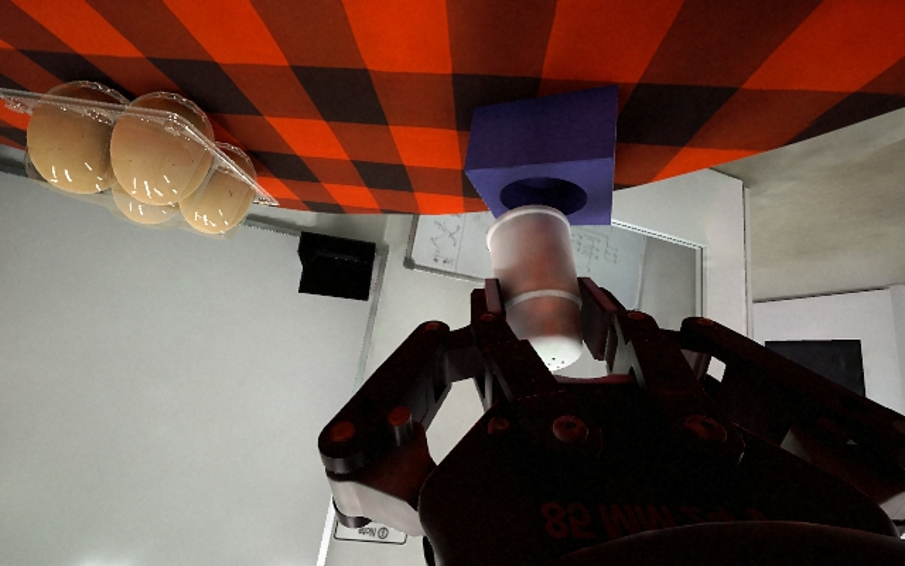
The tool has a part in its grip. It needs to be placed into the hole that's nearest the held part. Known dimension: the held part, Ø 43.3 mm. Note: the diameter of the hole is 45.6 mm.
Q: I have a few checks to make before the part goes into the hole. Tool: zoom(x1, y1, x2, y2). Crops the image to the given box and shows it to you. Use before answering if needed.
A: zoom(350, 110, 650, 410)
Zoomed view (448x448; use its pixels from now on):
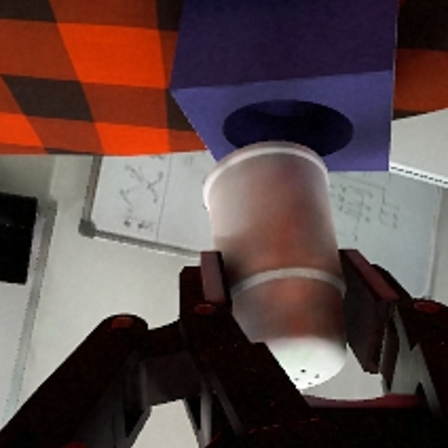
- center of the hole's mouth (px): (285, 133)
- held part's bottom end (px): (264, 185)
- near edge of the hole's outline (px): (290, 99)
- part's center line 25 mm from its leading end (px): (273, 241)
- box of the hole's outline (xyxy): [222, 99, 353, 160]
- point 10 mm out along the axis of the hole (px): (283, 159)
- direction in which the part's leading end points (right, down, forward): [0.00, -0.82, 0.58]
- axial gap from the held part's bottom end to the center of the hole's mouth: 19 mm
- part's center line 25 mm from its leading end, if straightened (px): (256, 253)
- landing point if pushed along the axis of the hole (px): (269, 135)
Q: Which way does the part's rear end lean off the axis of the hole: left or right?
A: right
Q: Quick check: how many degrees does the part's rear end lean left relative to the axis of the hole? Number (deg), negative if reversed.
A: -12
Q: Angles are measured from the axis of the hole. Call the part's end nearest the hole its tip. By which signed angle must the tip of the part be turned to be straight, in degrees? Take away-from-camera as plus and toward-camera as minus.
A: -22°
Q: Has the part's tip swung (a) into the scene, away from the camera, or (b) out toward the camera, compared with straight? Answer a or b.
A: a
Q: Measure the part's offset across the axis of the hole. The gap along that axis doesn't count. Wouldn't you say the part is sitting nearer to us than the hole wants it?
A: No
